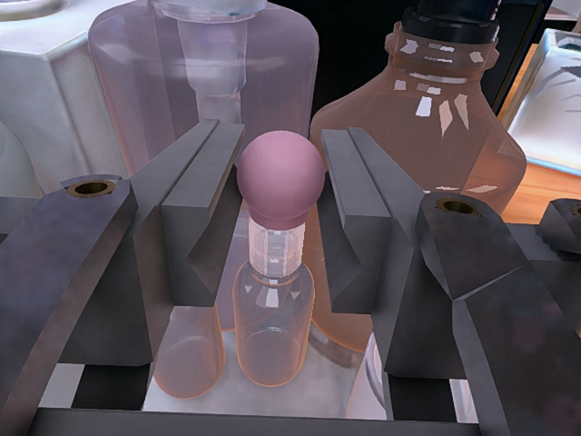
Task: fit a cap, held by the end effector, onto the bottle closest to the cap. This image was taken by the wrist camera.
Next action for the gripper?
It's lined up and straight, so guide it straight on.
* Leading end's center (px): (279, 209)
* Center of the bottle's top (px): (277, 213)
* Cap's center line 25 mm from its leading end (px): (282, 139)
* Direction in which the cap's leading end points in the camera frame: [-0.06, 0.74, 0.67]
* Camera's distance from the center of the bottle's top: 11.7 cm
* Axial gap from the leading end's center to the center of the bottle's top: 1.7 mm
